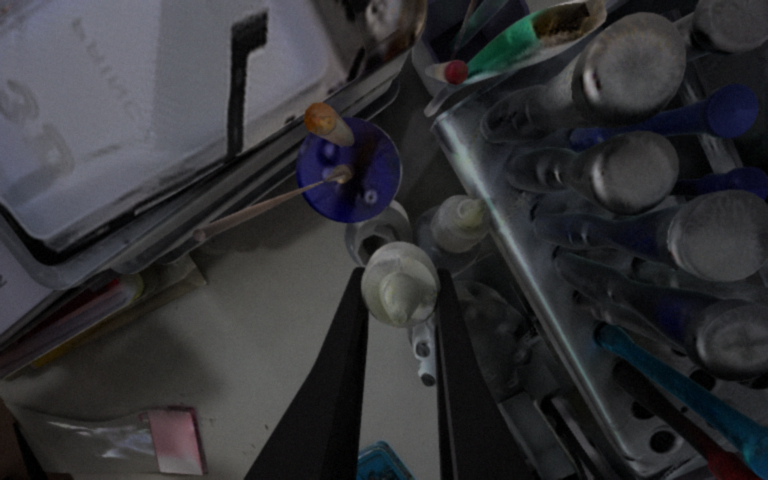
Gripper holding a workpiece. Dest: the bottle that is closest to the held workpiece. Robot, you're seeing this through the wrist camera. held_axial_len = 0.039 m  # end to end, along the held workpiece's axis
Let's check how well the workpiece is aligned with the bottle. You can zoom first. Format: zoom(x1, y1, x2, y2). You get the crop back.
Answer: zoom(320, 220, 480, 380)
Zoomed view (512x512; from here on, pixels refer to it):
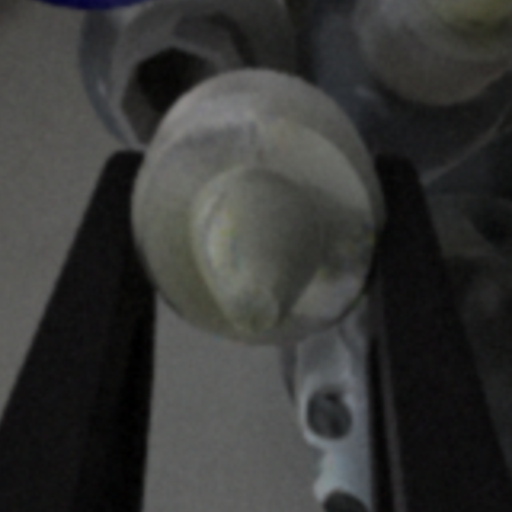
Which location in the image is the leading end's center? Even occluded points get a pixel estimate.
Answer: [257, 176]
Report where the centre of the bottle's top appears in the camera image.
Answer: [175, 102]
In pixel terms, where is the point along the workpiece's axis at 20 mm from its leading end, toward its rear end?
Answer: [252, 228]
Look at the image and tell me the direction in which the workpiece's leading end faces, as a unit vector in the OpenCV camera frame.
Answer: [0.07, -0.13, 0.99]
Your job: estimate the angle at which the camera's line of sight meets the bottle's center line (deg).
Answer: 14°
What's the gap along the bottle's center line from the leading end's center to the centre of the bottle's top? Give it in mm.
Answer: Hard to tell from nearly end-on: probably 32 to 49 mm. A look from the side would settle it.
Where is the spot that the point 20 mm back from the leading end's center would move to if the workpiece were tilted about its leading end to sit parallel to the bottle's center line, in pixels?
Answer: [255, 245]
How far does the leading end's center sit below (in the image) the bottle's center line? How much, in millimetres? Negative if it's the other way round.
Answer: -1
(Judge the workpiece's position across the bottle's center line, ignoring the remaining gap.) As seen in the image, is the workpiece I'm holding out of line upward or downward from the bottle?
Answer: upward
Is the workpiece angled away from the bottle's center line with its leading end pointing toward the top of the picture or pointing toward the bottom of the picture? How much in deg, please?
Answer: down, 4°
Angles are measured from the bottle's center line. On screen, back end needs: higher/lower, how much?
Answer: Lower, 4°
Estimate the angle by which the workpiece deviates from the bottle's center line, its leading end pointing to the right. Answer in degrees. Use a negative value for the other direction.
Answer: 1
